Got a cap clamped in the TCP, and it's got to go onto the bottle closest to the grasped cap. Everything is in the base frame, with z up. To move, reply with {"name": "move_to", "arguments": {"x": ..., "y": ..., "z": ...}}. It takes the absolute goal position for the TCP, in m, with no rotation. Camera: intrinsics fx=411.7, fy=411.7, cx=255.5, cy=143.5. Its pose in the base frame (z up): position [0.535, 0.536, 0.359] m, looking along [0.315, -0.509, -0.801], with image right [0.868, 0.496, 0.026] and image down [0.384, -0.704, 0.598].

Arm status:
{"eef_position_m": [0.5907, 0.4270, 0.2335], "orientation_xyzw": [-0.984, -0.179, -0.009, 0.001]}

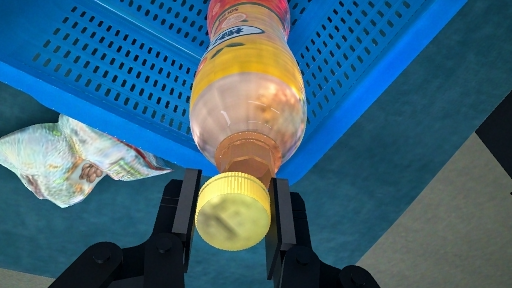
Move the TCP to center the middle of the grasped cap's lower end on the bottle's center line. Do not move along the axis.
{"name": "move_to", "arguments": {"x": 0.5960, "y": 0.4302, "z": 0.2335}}
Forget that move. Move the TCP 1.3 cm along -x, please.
{"name": "move_to", "arguments": {"x": 0.5777, "y": 0.4270, "z": 0.2335}}
